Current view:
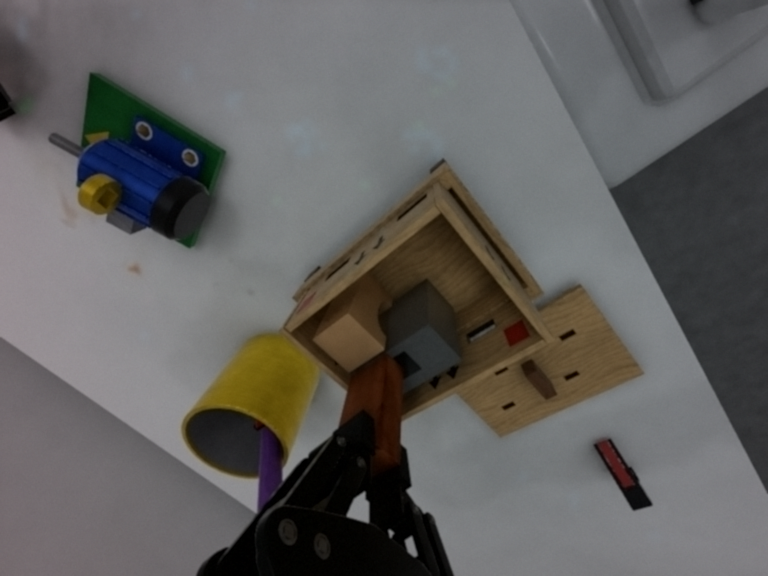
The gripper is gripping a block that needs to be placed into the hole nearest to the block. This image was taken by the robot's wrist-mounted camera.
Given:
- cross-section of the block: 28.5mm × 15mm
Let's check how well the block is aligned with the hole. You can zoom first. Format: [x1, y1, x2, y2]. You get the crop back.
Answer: [320, 310, 480, 470]
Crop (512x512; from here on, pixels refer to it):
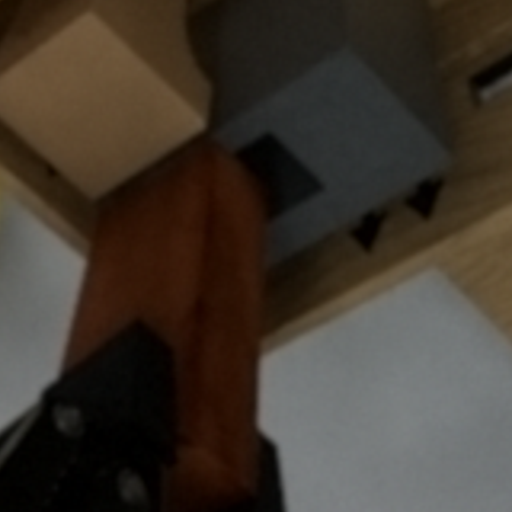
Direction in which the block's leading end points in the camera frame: [0.08, -0.45, 0.89]
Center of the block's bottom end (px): [181, 200]
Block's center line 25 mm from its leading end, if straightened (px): [162, 307]
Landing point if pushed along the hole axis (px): [182, 196]
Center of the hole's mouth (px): [235, 198]
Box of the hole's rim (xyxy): [145, 130, 327, 261]
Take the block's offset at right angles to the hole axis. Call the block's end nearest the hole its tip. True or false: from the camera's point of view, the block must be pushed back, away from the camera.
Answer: False
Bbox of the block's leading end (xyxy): [96, 134, 269, 261]
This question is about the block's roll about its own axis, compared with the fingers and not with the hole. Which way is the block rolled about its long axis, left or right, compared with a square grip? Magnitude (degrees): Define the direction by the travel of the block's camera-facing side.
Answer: Right, 1°
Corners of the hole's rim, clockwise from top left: [145, 208], [269, 130], [327, 188], [203, 261]
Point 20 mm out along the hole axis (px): [225, 281]
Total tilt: 2°
